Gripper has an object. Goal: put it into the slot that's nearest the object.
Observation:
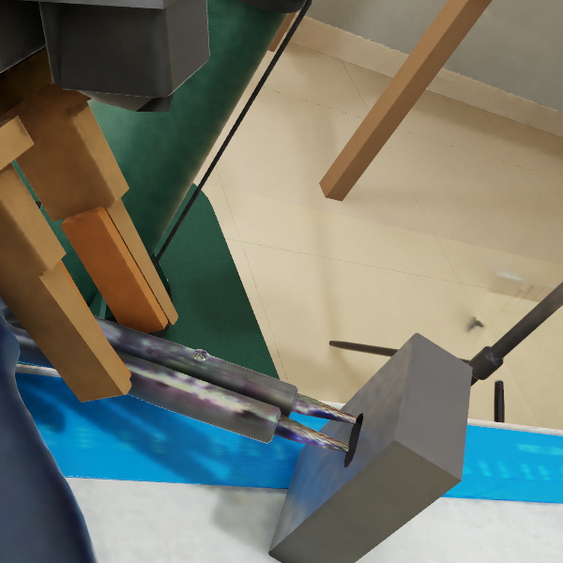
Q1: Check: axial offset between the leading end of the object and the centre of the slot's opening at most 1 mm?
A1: Yes
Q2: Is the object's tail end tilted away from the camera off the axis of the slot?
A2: Yes
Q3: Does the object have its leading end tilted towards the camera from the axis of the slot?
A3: Yes
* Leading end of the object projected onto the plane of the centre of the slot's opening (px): x=355, y=436
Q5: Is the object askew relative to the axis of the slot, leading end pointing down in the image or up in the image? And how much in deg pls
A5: Up, 12.5°
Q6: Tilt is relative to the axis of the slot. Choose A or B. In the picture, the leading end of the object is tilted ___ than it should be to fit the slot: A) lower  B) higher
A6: B
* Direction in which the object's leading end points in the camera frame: [0.94, 0.32, -0.11]
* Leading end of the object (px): x=352, y=434
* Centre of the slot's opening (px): x=353, y=439
